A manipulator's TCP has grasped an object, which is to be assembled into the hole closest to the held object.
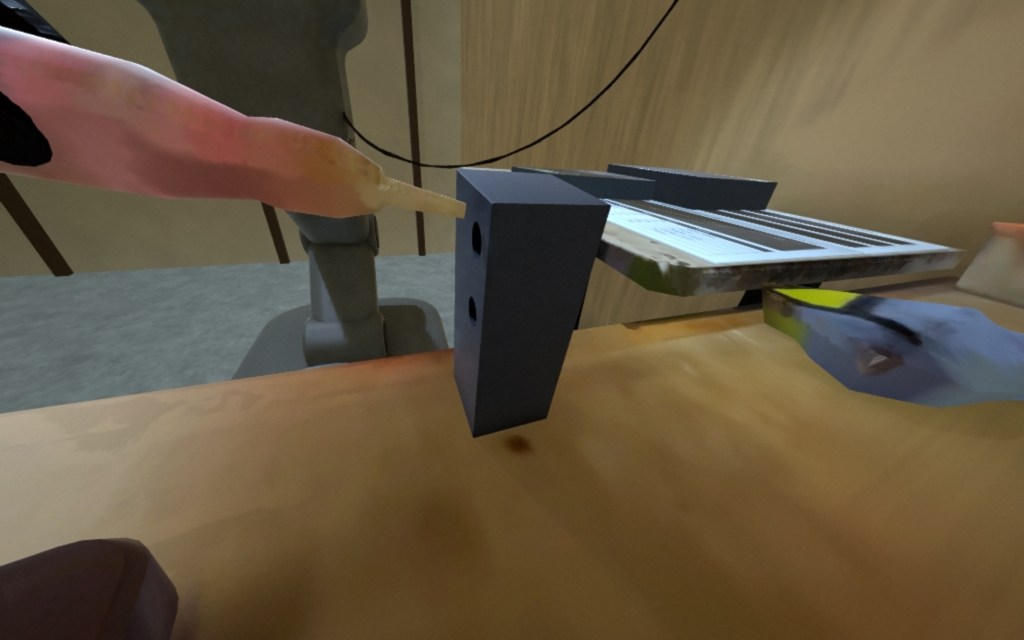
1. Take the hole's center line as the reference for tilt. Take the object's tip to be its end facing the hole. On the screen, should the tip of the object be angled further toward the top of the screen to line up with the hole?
Yes
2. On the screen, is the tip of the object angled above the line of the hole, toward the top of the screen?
No
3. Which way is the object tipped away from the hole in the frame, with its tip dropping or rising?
dropping
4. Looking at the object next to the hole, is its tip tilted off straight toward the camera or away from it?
Its tip is tilted off toward the camera.
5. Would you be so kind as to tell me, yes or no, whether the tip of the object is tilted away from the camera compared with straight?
No
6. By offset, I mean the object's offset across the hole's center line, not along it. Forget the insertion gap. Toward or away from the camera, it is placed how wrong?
Too much toward the camera
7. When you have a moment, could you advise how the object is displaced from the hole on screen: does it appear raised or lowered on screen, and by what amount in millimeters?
Raised, 7.2 mm
